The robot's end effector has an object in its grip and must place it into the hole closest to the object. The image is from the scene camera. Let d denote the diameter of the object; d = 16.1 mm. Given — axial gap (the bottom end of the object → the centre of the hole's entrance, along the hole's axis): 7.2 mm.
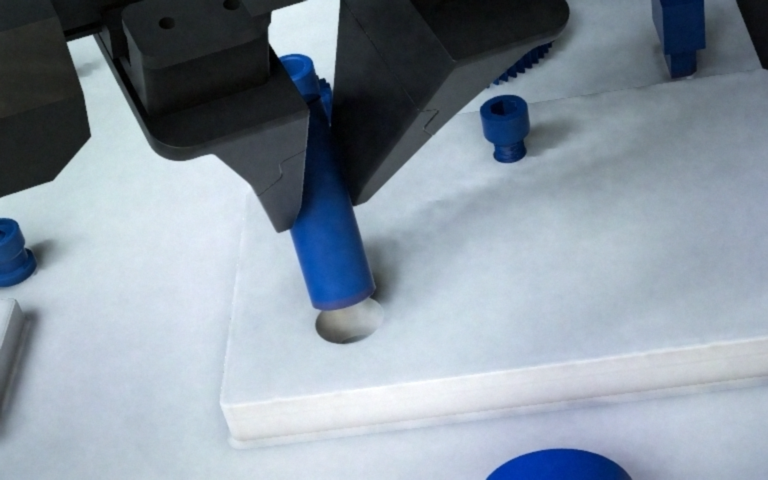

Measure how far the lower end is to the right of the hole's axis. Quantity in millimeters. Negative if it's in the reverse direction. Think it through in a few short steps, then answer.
Lower end at (344, 297), hole at (349, 319)
Gap along the axis ≈ 7.2 mm
Pushed straight in, it lands at (350, 319)
Its miss has a component of 0.9 px to the right
Scale that way ≈ 4.07 px/mm
Offset = 0.9 / 4.07 = 0.2 mm
Answer: +0.2
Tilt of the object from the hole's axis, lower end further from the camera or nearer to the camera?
Nearer
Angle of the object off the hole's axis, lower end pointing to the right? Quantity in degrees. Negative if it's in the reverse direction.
+1
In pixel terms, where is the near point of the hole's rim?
(355, 341)
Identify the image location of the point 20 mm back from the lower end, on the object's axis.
(321, 221)
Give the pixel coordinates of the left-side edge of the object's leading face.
(312, 307)
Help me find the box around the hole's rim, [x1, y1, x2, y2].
[315, 295, 382, 343]
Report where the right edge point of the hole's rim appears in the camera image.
(382, 309)
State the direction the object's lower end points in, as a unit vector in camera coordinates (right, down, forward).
[0.26, 0.92, 0.28]
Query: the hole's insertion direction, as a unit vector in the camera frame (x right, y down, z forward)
[0.18, 0.76, 0.63]
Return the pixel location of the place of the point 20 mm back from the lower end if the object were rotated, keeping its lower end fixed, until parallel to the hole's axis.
(327, 235)
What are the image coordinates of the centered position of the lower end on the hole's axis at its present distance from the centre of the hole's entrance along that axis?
(343, 297)
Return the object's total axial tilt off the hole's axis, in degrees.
23
